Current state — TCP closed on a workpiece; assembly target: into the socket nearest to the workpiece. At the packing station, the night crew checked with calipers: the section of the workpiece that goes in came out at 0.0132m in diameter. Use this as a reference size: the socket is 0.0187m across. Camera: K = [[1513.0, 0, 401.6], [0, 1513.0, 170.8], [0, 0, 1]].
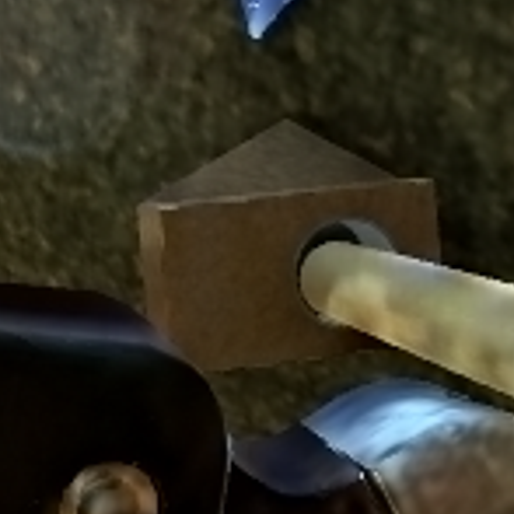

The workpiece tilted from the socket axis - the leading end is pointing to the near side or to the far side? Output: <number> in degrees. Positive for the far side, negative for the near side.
+0.3

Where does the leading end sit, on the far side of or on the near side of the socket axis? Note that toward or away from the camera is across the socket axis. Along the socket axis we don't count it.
near side

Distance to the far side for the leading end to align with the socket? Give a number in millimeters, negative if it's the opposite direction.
+2.7
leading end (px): (334, 278)
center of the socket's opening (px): (347, 273)
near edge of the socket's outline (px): (297, 261)
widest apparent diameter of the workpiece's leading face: 75 px
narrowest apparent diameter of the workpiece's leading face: 71 px
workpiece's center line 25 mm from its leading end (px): (373, 290)
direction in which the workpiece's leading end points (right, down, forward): [-0.29, -0.01, 0.96]
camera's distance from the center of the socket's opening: 26.8 cm
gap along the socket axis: 1.8 mm
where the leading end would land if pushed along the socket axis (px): (331, 277)
